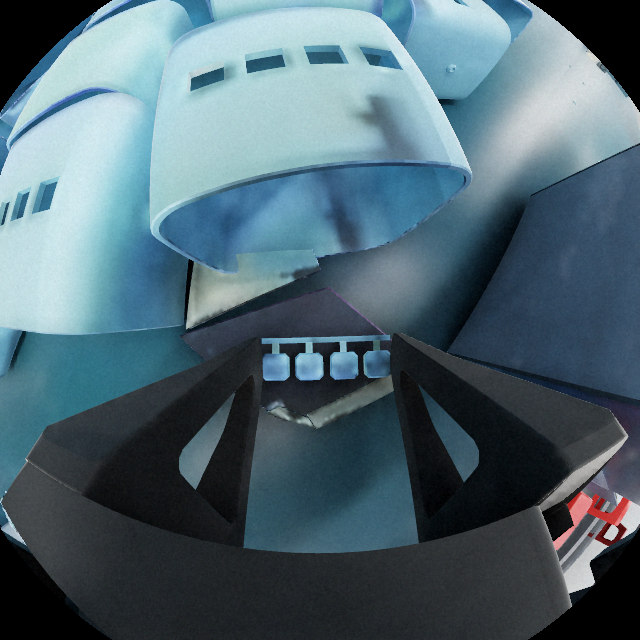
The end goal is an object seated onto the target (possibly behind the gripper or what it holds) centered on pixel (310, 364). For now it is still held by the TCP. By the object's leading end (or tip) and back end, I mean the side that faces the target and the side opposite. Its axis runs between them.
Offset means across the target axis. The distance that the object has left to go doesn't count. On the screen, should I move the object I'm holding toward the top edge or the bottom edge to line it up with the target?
bottom
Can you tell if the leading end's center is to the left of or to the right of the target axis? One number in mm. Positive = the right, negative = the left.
+5.9
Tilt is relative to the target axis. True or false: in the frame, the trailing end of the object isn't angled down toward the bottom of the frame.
True
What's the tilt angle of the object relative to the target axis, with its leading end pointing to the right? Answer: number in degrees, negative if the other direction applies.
+5
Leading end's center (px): (326, 358)
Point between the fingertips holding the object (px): (326, 350)
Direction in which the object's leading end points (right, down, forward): [0.02, 0.14, 0.99]
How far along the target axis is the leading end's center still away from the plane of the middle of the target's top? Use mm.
Unclear when looking along the axis: about 2 to 14 mm. A side view would settle it.
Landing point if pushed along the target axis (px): (324, 355)
